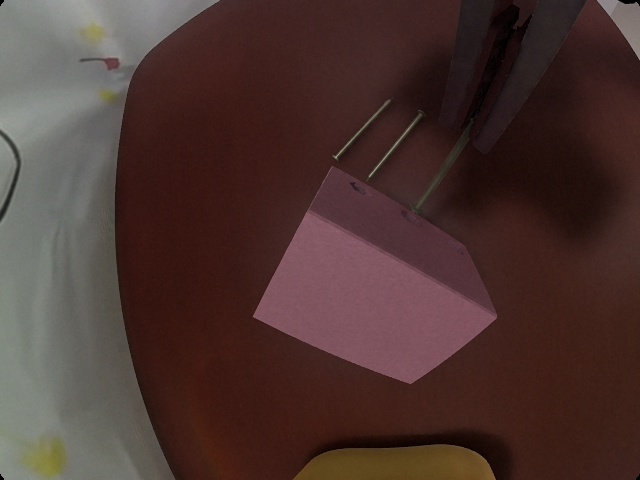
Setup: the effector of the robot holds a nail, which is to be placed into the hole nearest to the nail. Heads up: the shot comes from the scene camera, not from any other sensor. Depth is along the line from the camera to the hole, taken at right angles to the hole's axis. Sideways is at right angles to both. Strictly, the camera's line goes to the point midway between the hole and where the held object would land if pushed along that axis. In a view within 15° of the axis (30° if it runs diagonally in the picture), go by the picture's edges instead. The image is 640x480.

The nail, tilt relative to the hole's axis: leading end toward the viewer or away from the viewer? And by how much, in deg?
Away, 11°
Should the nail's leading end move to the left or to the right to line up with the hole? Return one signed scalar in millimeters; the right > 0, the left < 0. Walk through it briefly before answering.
Leading end at (416, 209), hole at (411, 218)
Gap along the axis ≈ 3.6 mm
Pushed straight in, it lands at (410, 216)
Its miss has a component of 1.9 px to the left
Scale that way ≈ 2.57 px/mm
Offset = 1.9 / 2.57 = 0.7 mm
So: 0.7
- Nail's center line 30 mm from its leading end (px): (459, 146)
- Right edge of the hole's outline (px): (422, 226)
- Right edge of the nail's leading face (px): (422, 214)
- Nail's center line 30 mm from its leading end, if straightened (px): (460, 145)
